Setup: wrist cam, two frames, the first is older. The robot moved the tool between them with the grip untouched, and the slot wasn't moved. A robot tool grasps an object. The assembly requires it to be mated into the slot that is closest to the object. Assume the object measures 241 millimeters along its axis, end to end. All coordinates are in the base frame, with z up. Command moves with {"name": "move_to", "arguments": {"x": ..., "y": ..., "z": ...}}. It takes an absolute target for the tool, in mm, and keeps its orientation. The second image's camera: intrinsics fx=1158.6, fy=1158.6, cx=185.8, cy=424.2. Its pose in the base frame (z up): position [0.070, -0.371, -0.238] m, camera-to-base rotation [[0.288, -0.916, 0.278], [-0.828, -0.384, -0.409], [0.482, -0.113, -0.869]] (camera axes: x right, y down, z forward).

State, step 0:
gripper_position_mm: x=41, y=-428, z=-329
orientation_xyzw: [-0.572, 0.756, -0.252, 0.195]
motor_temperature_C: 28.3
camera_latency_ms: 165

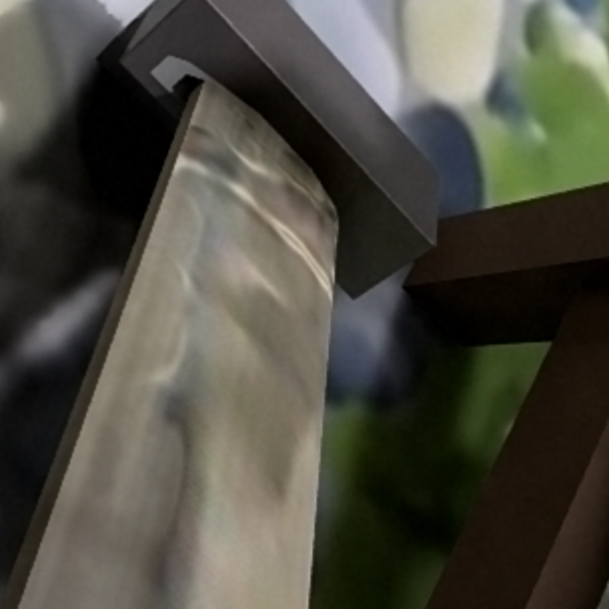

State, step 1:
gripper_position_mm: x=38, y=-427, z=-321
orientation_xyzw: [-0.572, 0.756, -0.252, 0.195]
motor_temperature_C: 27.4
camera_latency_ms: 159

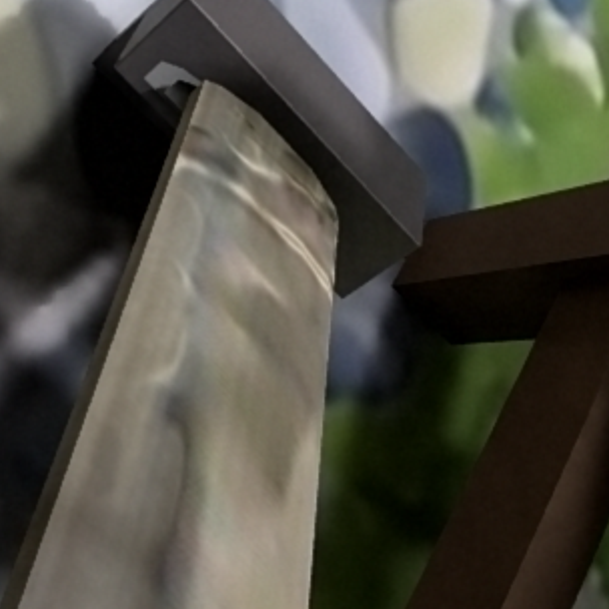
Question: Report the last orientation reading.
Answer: [-0.572, 0.756, -0.252, 0.195]
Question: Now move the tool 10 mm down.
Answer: {"name": "move_to", "arguments": {"x": 38, "y": -427, "z": -331}}
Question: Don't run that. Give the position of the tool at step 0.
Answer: x=41, y=-428, z=-329
